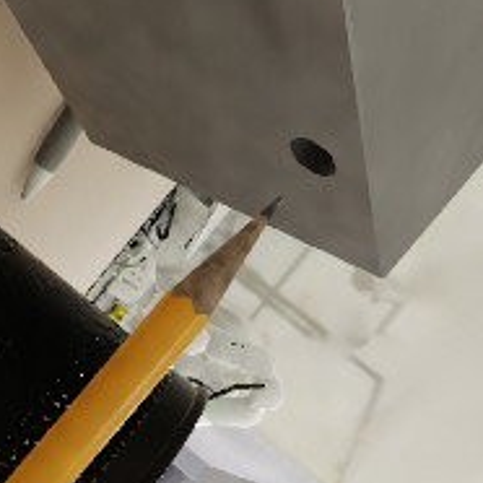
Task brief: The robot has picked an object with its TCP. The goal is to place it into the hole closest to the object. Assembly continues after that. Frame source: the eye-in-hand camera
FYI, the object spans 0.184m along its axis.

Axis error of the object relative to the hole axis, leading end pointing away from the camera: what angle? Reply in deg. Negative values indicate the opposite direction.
0
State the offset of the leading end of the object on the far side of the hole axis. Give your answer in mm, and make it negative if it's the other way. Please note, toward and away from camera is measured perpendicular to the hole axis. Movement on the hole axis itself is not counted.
-2.7
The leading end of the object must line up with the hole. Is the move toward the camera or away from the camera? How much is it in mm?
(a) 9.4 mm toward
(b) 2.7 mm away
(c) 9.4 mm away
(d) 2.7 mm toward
b
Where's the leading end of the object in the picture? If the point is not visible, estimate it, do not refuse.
[280, 197]
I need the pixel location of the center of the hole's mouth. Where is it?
[312, 157]
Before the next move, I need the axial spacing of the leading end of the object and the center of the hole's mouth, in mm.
8.3 mm
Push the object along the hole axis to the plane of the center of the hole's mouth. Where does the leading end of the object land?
[320, 150]
